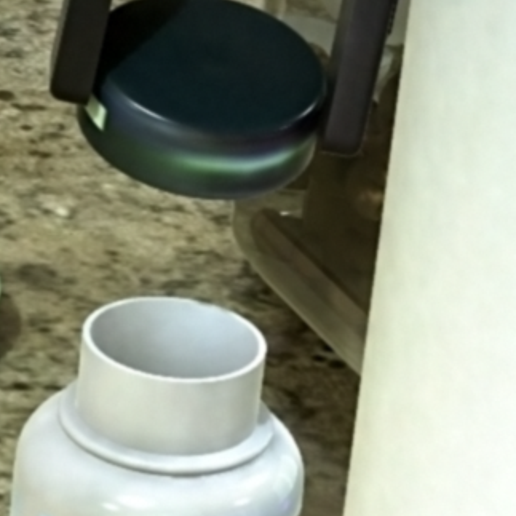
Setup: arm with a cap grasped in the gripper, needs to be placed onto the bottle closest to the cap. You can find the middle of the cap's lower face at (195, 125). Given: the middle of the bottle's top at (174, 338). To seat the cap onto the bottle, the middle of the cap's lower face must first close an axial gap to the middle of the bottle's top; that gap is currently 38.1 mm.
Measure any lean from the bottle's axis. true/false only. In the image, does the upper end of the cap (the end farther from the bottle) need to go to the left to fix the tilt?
true
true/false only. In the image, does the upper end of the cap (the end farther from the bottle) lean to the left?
false
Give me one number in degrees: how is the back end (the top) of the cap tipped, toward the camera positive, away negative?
+13°
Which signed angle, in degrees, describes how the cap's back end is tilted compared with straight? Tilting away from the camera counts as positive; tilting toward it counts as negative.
-13°
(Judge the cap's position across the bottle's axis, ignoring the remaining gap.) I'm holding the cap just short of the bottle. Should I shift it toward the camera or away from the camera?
I should shift it toward the camera.
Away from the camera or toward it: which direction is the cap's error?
Away from the camera.
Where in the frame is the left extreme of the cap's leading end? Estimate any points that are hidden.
(75, 104)
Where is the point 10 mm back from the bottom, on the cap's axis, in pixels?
(205, 77)
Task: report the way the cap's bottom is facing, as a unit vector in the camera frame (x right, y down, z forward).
[-0.19, 0.72, 0.67]
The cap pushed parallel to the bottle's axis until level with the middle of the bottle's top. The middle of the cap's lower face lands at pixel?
(172, 329)
